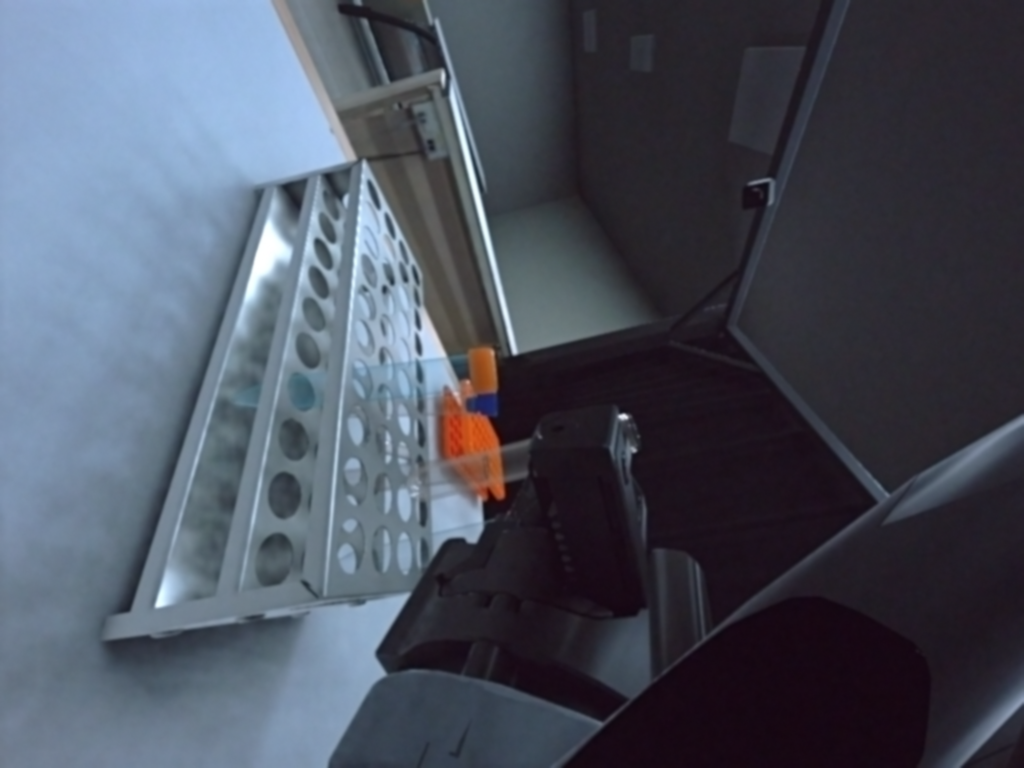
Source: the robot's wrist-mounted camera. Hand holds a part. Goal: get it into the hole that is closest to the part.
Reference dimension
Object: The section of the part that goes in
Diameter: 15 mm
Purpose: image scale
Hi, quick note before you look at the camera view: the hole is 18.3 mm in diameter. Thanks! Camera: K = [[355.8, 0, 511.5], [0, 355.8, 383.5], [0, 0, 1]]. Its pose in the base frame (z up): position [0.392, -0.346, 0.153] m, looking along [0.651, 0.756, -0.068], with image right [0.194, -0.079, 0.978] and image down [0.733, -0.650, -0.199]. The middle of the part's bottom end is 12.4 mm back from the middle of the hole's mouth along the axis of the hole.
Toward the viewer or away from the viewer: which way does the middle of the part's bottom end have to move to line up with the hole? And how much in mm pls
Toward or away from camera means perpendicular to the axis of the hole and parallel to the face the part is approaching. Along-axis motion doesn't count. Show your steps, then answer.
Leading end at (408, 487), hole at (383, 493)
Gap along the axis ≈ 12.4 mm
Pushed straight in, it lands at (382, 492)
Its miss has a component of 1.8 px toward the viewer
Scale that way ≈ 1.06 px/mm
Offset = 1.8 / 1.06 = 1.7 mm
Final answer: 1.7 mm away
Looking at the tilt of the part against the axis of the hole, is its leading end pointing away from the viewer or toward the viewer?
Away
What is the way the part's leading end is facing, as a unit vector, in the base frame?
[0.09, 0.00, -1.00]
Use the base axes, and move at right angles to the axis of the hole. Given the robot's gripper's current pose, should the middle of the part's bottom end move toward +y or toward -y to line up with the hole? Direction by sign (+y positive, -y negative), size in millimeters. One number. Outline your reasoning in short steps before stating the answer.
Move toward the bottom of the picture ≈ 0.3 mm, along [0.59, -0.81, 0.00]
Move away from the viewer ≈ 1.7 mm, along [0.81, 0.59, 0.00]
y: 0.3 × -0.81 + 1.7 × 0.59 = 0.8 mm
Final answer: 0.8
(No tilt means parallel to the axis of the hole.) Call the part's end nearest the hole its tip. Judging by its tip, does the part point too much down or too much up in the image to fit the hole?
down
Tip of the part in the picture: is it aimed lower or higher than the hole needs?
lower
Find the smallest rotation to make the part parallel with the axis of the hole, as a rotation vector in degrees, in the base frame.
[0, 5, 0]
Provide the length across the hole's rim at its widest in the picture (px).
42
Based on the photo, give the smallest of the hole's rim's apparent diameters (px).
19
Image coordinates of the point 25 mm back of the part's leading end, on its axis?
(461, 474)
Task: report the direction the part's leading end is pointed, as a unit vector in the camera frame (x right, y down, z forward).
[-0.96, 0.27, 0.13]
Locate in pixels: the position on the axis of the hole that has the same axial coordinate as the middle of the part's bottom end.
(410, 488)
